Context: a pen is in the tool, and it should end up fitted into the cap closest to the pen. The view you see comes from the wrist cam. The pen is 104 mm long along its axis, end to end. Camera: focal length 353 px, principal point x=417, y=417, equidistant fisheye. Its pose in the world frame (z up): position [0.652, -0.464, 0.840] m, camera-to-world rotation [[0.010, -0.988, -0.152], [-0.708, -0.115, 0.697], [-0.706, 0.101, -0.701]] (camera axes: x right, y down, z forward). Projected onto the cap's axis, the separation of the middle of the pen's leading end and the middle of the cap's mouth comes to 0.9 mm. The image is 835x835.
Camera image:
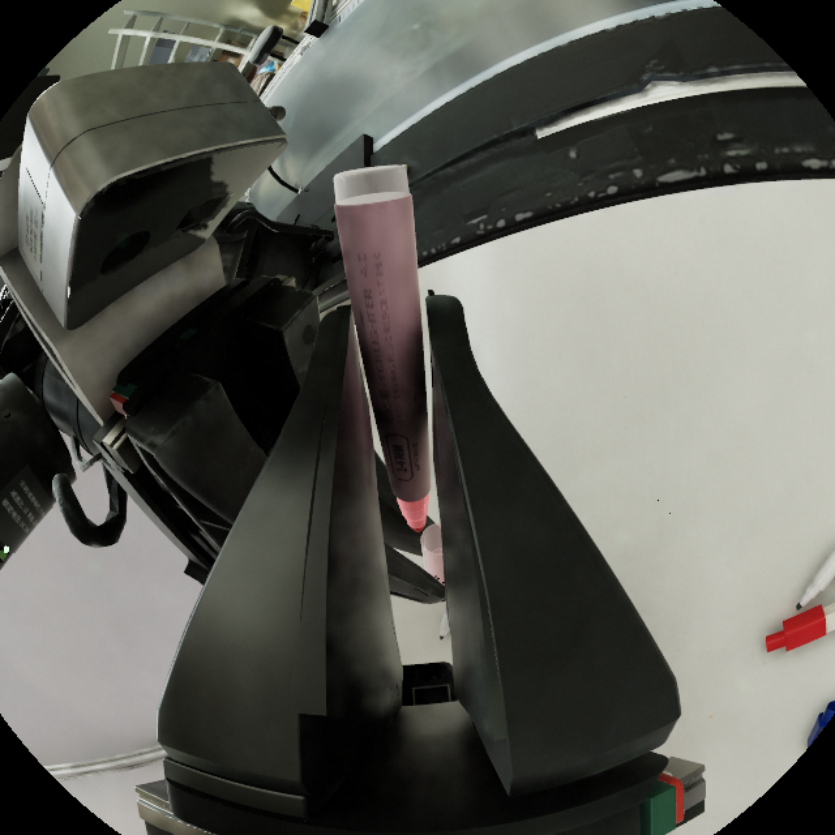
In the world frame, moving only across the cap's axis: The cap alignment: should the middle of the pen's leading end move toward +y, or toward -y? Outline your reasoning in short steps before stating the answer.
Move to the right ≈ 7.0 mm, along [0.12, -0.69, -0.72]
Move further from the camera ≈ -3.9 mm, along [0.57, 0.64, -0.52]
y: 7.0 × -0.69 + -3.9 × 0.64 = -7.3 mm
Answer: -y

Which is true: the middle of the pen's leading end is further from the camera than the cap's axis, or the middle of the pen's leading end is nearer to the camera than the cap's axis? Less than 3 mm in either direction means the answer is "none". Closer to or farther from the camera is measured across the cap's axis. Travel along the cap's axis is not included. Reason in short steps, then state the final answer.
Leading end at x=417, y=530, cap at x=439, y=539
Gap along the axis ≈ 0.9 mm
Pushed straight in, it lands at x=417, y=531
Its miss has a component of 10.2 px further from the camera
Scale that way ≈ 2.59 px/mm
Offset = 10.2 / 2.59 = 3.9 mm
Answer: further

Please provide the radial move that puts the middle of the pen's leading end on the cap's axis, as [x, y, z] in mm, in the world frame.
[-1.4, -7.3, -3.0]

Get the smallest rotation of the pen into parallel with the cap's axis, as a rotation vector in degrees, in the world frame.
[0, 0, 0]

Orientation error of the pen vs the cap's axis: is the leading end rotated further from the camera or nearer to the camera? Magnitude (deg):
0°

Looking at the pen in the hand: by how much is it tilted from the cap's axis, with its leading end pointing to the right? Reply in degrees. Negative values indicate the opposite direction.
0

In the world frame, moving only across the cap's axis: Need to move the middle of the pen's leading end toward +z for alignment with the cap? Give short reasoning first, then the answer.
Move to the right ≈ 7.0 mm, along [0.12, -0.69, -0.72]
Move further from the camera ≈ -3.9 mm, along [0.57, 0.64, -0.52]
z: 7.0 × -0.72 + -3.9 × -0.52 = -3.0 mm
Answer: no

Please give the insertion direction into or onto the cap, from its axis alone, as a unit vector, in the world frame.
[-0.81, 0.35, -0.46]

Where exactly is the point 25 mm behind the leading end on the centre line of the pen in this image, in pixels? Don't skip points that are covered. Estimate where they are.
x=411, y=489

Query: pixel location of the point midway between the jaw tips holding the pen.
x=397, y=363

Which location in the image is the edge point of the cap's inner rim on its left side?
x=423, y=540

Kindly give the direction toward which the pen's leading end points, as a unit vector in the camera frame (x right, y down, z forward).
[0.07, 0.72, 0.69]

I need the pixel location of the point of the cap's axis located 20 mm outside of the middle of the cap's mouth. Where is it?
x=437, y=508

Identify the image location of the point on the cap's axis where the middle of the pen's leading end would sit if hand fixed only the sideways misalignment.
x=439, y=537

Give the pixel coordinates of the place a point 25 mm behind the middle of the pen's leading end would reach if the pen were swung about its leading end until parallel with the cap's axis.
x=411, y=488

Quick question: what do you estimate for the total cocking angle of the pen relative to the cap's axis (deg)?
0
